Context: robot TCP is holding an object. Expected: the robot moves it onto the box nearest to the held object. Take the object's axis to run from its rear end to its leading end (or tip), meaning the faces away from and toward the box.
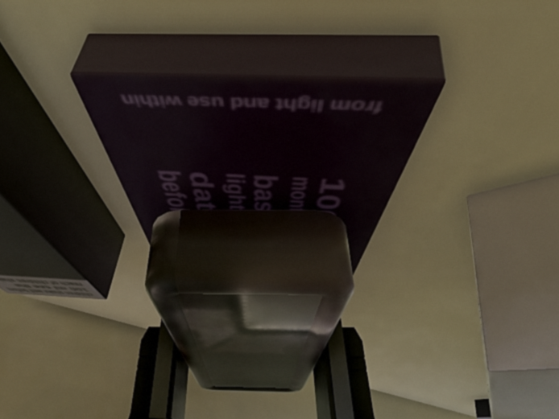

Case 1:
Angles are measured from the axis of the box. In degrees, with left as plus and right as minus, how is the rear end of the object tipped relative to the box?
-5°
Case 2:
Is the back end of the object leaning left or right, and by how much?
Right, 5°
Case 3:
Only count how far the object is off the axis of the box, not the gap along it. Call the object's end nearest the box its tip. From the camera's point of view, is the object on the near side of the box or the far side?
The far side.
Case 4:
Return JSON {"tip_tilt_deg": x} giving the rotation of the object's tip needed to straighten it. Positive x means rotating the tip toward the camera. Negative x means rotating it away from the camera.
{"tip_tilt_deg": 2}
